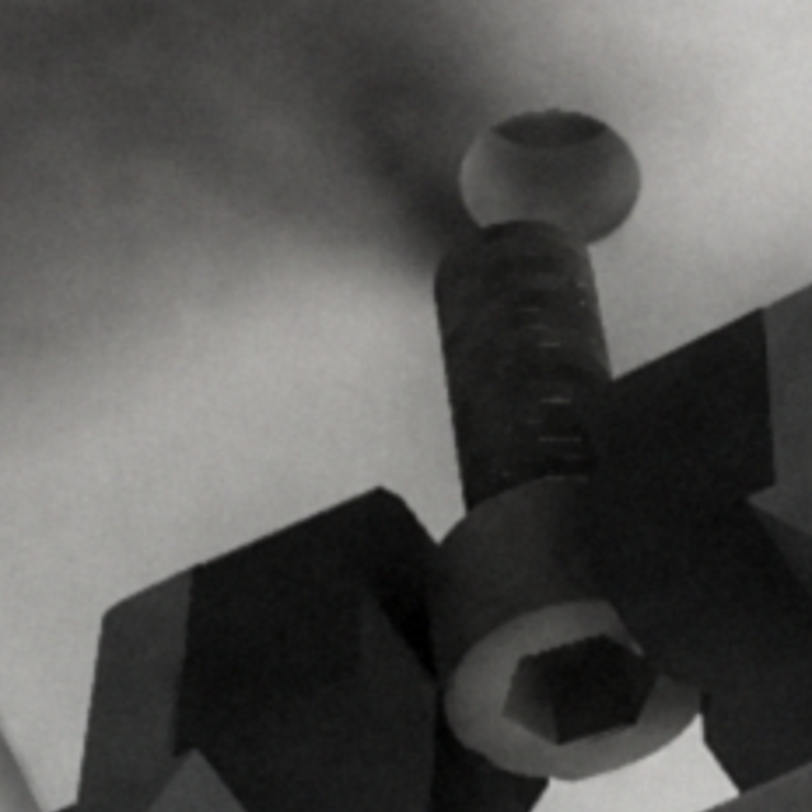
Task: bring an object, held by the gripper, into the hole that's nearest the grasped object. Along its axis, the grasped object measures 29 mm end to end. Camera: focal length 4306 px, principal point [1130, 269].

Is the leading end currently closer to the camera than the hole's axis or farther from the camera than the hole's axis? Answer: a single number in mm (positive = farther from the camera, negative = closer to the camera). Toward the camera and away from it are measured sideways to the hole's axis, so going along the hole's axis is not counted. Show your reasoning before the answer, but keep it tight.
Leading end at [512, 275], hole at [550, 182]
Gap along the axis ≈ 2.8 mm
Pushed straight in, it lands at [512, 241]
Its miss has a component of 58.4 px farther from the camera
Scale that way ≈ 15.42 px/mm
Offset = 58.4 / 15.42 = 3.8 mm
Answer: 3.8
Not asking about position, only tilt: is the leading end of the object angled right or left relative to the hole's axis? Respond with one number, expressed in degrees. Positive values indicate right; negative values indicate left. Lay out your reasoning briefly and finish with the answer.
Leading end at [512, 275]
20 mm back along its center line: [558, 560]
If it were straight, that would be at [514, 536]
The difference has a component of 43.5 px right
At about 21.14 px/mm, that's 43.5 / 21.14 = 2.1 mm
Its back end leans asin(2.1 / 20) = 6° that way, so its leading end points left
Answer: -6
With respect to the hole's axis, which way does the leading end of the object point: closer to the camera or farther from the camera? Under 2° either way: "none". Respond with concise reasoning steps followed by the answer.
Leading end at [512, 275]
20 mm back along its center line: [558, 560]
If it were straight, that would be at [514, 536]
The difference has a component of 27.6 px farther from the camera
At about 15.61 px/mm, that's 27.6 / 15.61 = 1.8 mm
Its back end leans asin(1.8 / 20) = 5° that way, so its leading end points closer to the camera
Answer: Closer
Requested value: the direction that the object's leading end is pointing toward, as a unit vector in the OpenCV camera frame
[-0.21, -0.68, 0.70]
